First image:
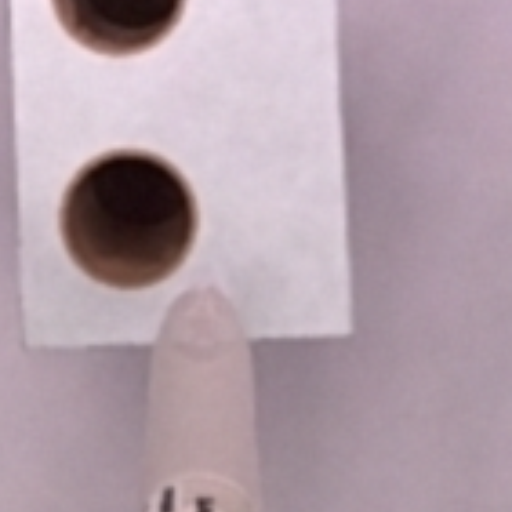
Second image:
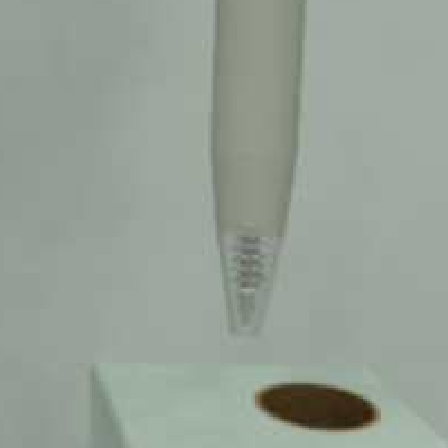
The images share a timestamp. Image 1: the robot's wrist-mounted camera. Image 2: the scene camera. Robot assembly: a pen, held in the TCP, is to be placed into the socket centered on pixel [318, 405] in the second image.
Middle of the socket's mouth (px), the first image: x=128, y=218
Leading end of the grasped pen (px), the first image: x=202, y=281
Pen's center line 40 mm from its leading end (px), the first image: x=200, y=445
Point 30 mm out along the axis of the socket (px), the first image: x=113, y=266
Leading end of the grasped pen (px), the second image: x=245, y=336
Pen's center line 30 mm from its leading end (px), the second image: x=257, y=74
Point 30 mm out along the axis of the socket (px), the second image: x=351, y=159
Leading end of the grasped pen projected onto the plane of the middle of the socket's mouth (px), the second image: x=240, y=387
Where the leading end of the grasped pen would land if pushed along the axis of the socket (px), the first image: x=203, y=270
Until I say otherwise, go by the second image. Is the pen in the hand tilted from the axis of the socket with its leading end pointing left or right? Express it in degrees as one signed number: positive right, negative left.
3
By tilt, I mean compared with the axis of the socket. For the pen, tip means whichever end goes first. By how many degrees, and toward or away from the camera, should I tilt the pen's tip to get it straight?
9 degrees, away from the camera.
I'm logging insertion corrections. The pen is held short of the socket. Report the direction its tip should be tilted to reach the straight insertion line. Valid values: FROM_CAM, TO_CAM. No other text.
FROM_CAM
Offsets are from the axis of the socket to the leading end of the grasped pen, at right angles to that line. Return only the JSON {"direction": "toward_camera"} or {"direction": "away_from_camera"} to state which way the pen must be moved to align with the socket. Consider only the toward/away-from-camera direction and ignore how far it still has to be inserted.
{"direction": "toward_camera"}
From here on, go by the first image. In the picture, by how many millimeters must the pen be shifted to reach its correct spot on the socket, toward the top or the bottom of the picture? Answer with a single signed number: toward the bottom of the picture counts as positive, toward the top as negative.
-6 mm
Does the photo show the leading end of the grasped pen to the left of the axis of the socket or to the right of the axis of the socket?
Right
